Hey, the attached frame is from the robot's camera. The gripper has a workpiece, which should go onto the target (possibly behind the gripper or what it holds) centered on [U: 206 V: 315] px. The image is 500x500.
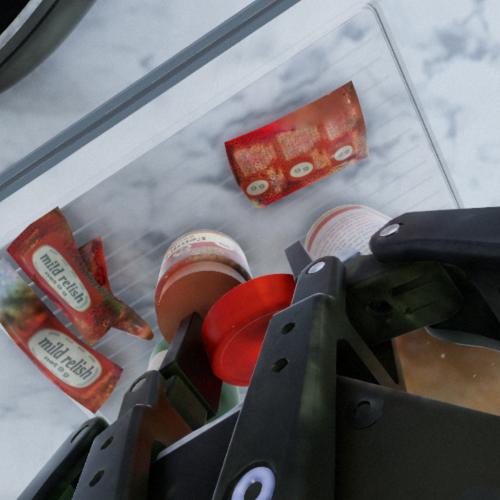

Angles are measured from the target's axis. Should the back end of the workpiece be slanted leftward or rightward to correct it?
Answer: It should be slanted leftward.

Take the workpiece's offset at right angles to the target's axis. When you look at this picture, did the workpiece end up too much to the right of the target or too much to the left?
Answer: right

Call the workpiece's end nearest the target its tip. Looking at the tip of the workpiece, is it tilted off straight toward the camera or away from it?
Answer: Toward

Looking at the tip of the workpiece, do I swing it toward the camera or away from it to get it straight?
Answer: Away

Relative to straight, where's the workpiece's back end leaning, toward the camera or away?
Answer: It's leaning away from the camera.

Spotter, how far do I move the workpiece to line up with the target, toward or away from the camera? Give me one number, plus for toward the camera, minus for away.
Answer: -3.3 mm

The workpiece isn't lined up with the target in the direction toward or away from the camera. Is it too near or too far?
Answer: Too near
